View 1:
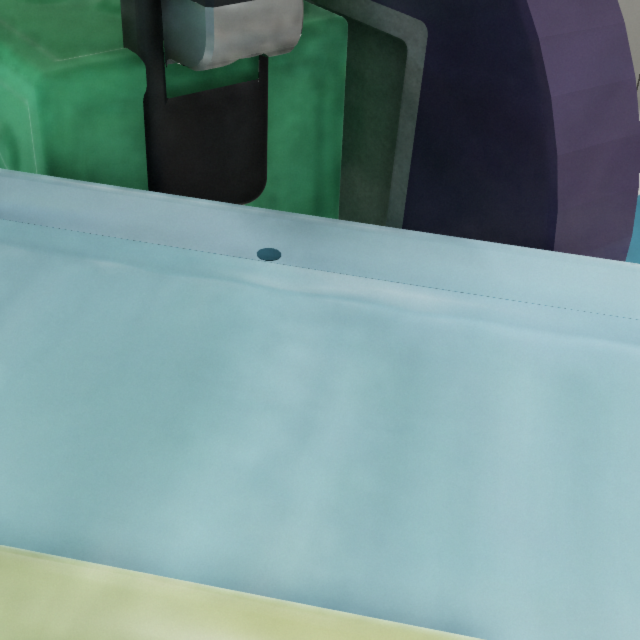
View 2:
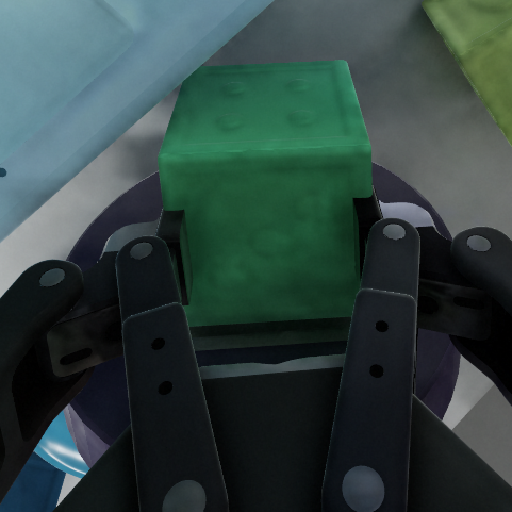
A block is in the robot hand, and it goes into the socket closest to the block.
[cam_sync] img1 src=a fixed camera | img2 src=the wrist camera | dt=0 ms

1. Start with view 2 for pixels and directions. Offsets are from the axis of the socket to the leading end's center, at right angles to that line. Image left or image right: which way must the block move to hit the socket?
Image left
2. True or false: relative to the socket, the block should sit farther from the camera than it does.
True
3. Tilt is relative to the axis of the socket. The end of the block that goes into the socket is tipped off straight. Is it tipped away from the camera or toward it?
toward
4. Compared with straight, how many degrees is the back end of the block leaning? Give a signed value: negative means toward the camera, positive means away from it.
+3°
